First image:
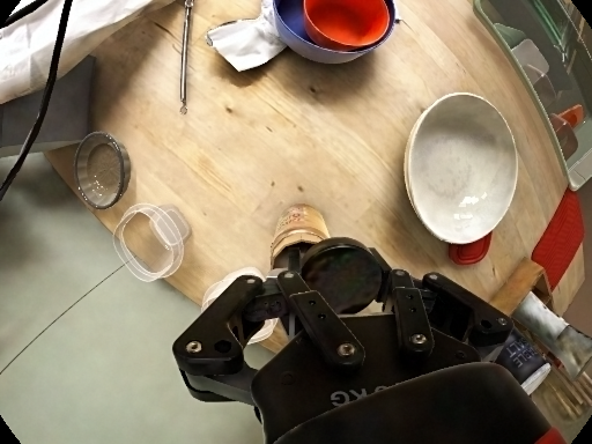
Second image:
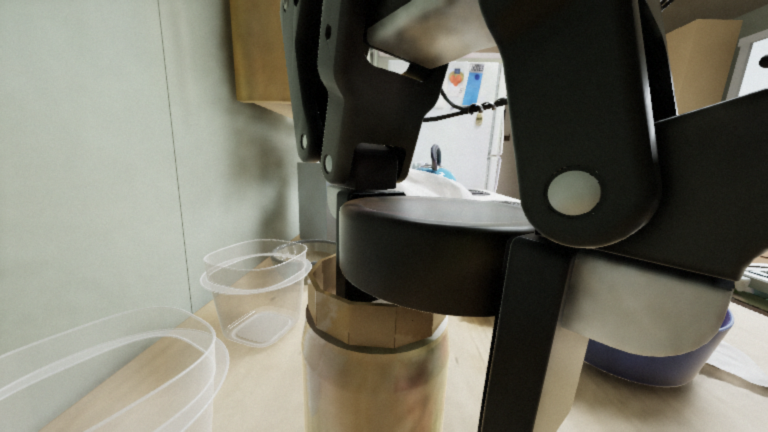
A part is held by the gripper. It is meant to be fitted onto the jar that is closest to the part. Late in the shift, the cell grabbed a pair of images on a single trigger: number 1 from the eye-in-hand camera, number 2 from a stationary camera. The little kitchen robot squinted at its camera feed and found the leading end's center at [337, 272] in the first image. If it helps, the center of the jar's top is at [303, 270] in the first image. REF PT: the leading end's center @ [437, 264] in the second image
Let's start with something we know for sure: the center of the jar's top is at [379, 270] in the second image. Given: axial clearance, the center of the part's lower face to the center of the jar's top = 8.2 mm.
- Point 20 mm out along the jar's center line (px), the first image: [304, 286]
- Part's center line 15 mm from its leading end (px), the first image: [341, 285]
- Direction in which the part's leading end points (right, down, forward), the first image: [0.00, -0.29, 0.96]
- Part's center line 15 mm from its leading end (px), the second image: [441, 205]
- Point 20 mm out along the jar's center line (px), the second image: [381, 206]
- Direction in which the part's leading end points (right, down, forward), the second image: [-0.02, 0.98, 0.19]
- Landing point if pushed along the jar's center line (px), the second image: [435, 295]
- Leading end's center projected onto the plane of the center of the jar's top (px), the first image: [335, 266]

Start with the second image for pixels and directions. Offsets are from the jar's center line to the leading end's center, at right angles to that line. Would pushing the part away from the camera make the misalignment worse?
No

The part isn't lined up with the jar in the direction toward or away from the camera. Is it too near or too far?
Too near

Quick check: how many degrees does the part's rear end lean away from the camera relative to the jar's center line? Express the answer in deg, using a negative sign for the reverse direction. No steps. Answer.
0

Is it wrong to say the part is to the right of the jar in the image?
No

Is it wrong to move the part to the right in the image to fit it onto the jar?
Yes
